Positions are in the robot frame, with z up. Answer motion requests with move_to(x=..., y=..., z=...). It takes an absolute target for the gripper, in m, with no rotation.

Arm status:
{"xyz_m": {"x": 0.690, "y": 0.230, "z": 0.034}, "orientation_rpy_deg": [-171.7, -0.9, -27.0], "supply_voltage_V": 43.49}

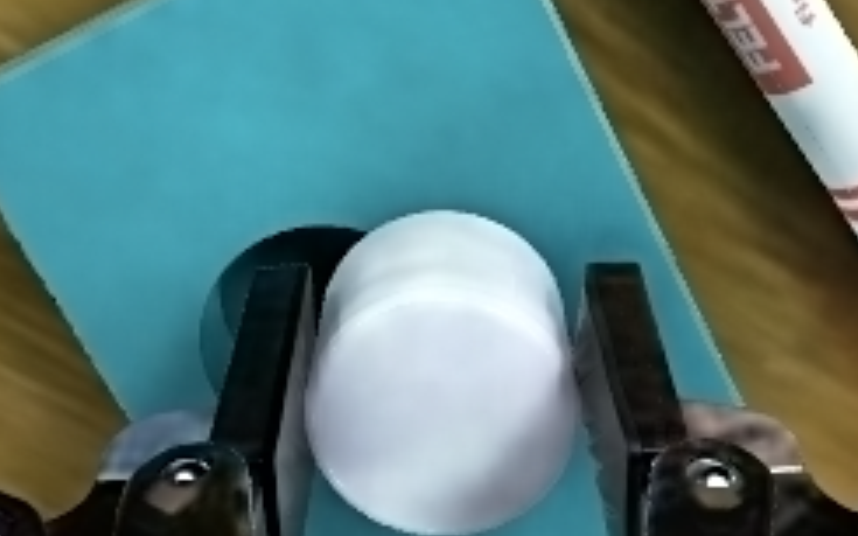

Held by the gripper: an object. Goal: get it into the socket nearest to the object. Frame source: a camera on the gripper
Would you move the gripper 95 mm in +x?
move_to(x=0.785, y=0.230, z=0.034)
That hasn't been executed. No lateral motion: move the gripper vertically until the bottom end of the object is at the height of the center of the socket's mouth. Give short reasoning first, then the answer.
Now at {"x": 0.690, "y": 0.230, "z": 0.034}
Move by {"x": 0.000, "y": 0.000, "z": -0.001}
x: 0.690 + 0.000 = 0.690
y: 0.230 + 0.000 = 0.230
z: 0.034 - 0.001 = 0.033
Final answer: move_to(x=0.690, y=0.230, z=0.033)
